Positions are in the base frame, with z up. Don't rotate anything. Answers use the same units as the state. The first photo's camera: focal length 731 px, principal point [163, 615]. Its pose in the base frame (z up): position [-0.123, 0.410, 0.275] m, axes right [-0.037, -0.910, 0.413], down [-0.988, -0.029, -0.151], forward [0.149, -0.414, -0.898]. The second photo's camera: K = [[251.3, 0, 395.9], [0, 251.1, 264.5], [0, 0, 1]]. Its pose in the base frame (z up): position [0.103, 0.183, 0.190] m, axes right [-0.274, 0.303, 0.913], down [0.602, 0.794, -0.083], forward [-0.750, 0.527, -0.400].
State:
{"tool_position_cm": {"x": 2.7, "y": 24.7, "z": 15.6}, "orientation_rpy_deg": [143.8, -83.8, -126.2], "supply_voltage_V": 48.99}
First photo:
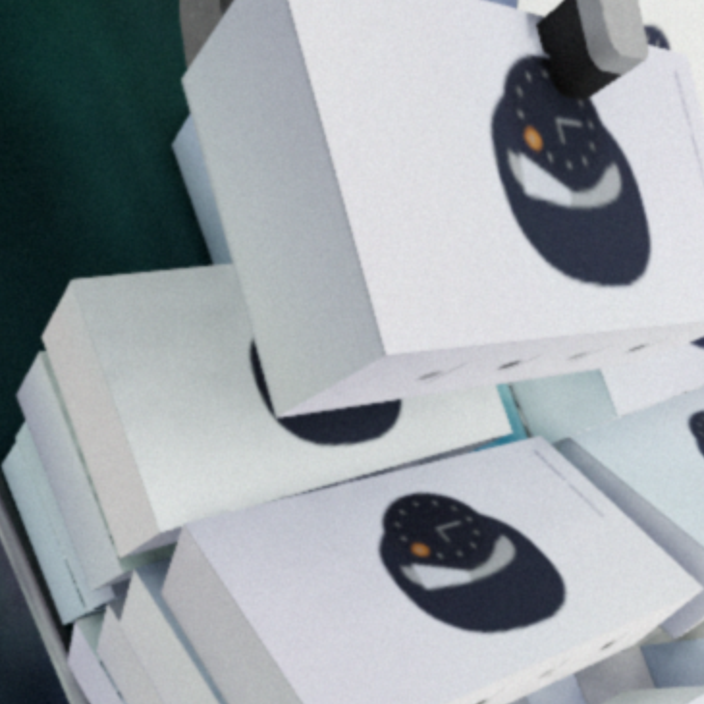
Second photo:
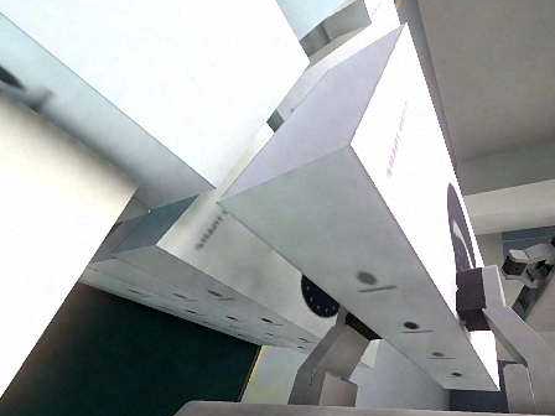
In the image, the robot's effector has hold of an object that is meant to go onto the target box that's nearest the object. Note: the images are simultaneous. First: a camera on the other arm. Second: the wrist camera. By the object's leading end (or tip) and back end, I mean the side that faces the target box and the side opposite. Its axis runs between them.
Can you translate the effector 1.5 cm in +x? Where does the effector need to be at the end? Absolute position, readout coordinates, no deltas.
{"x": 4.2, "y": 24.7, "z": 15.6}
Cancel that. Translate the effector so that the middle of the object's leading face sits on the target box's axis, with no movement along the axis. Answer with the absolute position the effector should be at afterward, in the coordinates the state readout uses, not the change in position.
{"x": 1.7, "y": 25.3, "z": 15.6}
